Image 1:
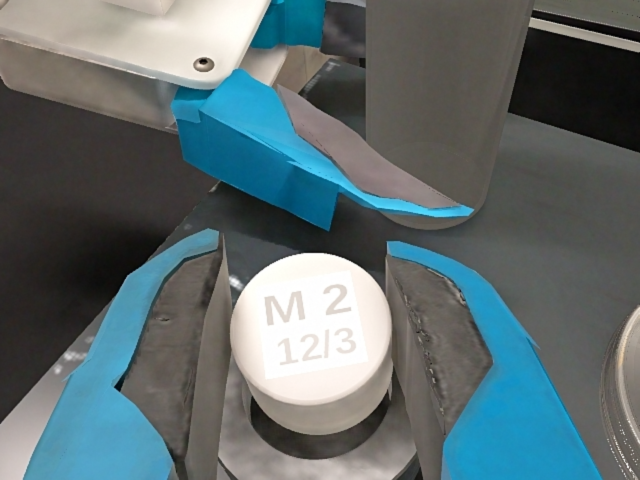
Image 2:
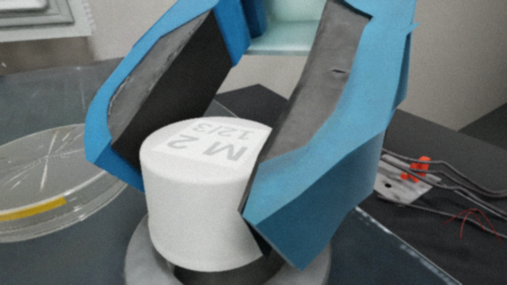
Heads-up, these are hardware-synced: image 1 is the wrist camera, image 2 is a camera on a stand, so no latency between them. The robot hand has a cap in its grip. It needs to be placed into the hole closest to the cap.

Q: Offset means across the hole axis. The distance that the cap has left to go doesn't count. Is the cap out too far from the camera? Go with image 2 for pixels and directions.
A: No
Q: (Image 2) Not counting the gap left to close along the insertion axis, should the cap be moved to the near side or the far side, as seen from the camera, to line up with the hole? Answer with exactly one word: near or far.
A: far
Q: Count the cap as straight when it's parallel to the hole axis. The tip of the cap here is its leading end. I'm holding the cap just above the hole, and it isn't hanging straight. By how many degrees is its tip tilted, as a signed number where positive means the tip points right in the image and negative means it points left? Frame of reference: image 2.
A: -5°
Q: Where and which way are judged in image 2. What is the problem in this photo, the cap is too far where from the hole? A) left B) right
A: A
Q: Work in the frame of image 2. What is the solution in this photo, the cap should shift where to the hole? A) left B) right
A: B
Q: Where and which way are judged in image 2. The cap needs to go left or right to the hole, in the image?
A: Right
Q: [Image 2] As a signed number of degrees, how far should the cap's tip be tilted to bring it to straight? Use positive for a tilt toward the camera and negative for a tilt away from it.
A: -4°
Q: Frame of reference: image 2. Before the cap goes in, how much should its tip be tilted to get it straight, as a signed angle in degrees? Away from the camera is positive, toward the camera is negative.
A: +4°
